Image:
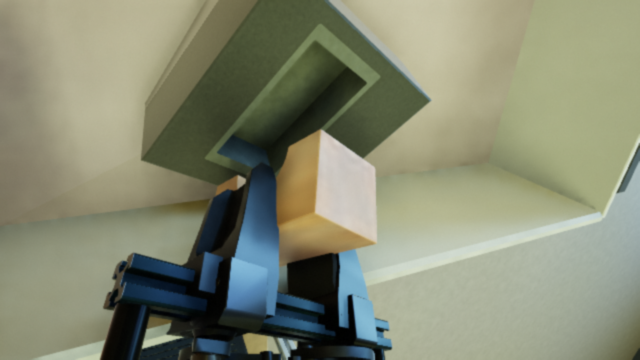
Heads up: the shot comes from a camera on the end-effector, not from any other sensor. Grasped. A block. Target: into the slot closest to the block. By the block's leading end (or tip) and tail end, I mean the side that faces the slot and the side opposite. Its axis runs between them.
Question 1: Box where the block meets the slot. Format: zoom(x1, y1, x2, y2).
zoom(160, 0, 480, 320)
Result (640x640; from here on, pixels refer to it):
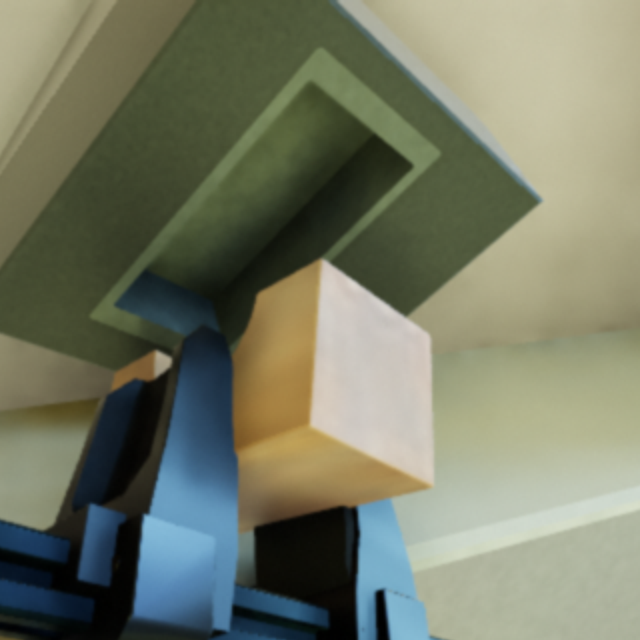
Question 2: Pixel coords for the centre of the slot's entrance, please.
(260, 237)
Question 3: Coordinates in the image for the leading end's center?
(261, 354)
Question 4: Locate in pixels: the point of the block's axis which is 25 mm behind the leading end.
(247, 474)
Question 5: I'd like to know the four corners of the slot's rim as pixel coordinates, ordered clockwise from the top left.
(309, 78), (415, 165), (224, 351), (112, 305)
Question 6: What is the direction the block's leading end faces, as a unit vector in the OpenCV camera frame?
[0.06, -0.86, 0.50]
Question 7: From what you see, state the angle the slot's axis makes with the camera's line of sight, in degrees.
41°
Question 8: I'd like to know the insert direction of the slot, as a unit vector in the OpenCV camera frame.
[-0.26, -0.74, 0.62]
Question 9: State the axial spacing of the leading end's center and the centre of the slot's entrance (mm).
21.8 mm
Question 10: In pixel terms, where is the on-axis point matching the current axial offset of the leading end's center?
(284, 311)
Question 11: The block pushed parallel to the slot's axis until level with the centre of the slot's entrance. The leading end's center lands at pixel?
(240, 279)
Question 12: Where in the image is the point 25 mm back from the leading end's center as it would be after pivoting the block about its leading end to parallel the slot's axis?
(291, 459)
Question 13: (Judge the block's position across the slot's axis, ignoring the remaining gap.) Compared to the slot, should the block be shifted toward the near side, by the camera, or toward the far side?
Toward the near side, 9.8 mm.
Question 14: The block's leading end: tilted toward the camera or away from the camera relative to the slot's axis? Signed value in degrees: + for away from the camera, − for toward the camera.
-7
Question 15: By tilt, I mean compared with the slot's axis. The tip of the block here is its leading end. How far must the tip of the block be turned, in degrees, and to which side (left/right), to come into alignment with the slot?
20 degrees, left
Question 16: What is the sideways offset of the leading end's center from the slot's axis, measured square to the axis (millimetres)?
11.8 mm
